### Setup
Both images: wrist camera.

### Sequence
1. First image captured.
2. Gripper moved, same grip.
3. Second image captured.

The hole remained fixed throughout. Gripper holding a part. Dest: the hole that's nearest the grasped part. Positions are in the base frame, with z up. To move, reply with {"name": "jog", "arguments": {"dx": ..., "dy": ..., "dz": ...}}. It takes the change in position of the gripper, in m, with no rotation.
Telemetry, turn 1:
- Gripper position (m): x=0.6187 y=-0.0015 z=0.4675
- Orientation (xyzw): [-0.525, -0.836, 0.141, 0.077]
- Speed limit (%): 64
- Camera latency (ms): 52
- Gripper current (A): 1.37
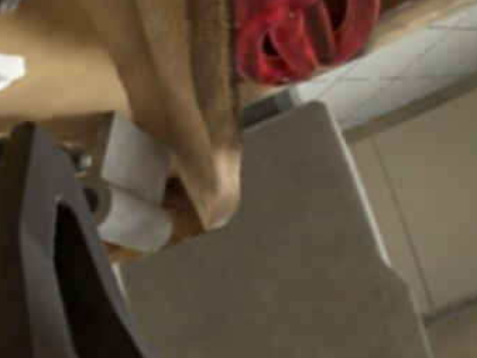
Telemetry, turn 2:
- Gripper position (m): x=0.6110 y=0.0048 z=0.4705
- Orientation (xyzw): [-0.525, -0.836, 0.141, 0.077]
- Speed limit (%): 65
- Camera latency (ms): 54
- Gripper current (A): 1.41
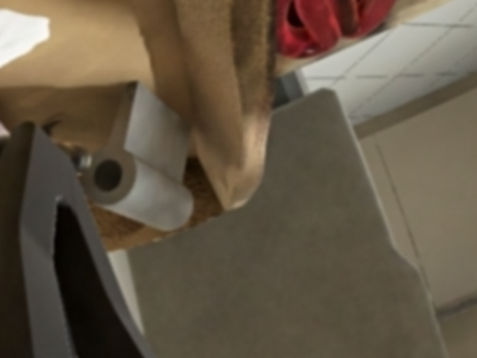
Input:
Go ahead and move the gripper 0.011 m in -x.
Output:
{"name": "jog", "arguments": {"dx": -0.0110, "dy": 0.0000, "dz": 0.0000}}
